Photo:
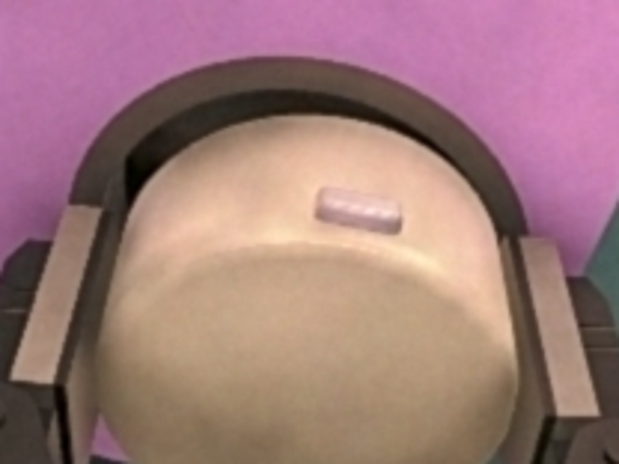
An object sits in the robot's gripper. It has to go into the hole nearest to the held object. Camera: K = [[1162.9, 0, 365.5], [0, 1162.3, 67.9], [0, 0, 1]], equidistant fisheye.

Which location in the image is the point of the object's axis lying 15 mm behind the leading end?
(307, 345)
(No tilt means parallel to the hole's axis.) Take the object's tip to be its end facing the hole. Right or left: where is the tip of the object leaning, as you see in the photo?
left
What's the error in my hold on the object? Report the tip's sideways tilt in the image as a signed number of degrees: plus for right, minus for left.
-4°
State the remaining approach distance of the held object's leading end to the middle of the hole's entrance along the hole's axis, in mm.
3 mm
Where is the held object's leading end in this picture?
(309, 273)
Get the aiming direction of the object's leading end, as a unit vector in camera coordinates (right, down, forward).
[-0.02, -0.50, 0.87]
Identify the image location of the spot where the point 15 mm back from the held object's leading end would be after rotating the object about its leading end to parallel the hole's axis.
(298, 343)
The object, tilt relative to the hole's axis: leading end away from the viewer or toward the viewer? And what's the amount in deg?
1° toward
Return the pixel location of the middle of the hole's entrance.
(294, 263)
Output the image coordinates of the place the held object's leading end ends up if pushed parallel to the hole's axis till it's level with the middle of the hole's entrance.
(311, 259)
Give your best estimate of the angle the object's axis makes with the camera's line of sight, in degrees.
40
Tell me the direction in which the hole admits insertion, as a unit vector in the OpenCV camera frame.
[0.06, -0.48, 0.88]
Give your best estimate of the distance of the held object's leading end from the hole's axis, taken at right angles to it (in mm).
3
